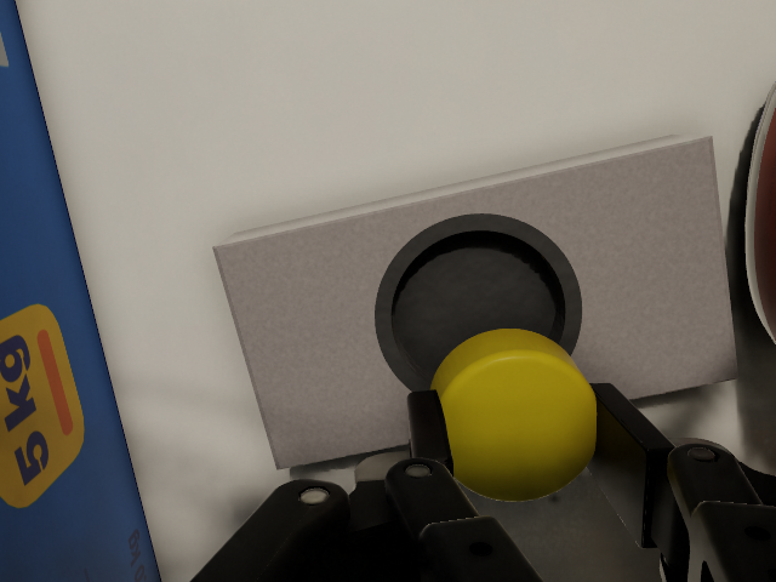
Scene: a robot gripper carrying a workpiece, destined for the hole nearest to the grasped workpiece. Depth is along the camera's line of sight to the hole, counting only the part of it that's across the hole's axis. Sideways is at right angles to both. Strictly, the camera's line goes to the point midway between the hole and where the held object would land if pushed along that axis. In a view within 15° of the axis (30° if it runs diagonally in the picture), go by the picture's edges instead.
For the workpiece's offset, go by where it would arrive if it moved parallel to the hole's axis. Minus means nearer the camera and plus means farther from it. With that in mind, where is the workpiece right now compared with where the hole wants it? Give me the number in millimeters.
+23.6 mm
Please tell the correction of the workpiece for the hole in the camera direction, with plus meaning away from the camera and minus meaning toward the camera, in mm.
-23.6 mm
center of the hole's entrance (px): (478, 316)
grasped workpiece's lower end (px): (506, 401)
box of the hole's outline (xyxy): [391, 230, 565, 398]
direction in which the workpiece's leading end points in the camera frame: [0.02, -0.27, 0.96]
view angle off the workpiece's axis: 26°
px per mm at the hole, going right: 4.0
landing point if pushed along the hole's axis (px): (505, 399)
